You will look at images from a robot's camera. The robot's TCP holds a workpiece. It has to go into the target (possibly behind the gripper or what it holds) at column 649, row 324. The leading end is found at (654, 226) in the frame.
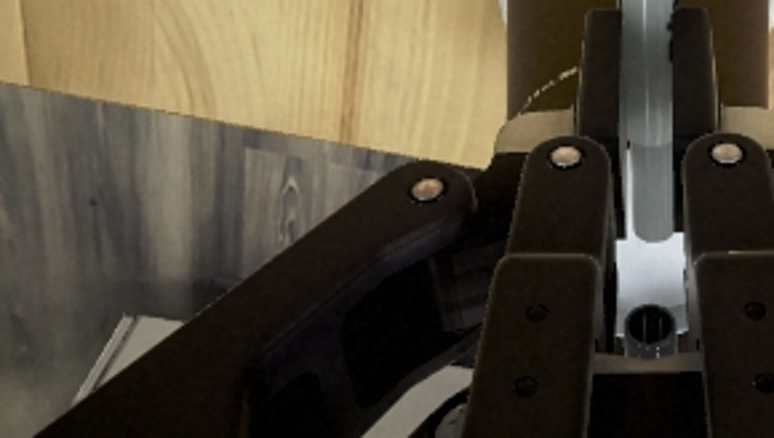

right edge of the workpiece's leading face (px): (675, 225)
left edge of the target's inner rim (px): (627, 325)
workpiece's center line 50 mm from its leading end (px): (649, 26)
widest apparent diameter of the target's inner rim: 45 px
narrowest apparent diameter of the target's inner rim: 37 px
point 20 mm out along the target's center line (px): (647, 263)
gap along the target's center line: 35.2 mm
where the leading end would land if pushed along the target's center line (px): (658, 340)
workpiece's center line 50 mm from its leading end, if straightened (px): (646, 26)
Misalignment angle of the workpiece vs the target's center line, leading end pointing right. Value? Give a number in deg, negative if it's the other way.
-1
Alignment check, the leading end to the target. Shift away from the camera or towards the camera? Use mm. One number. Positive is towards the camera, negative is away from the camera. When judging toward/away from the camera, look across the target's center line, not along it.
-4.3
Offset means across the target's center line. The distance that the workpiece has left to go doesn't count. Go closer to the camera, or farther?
Farther.
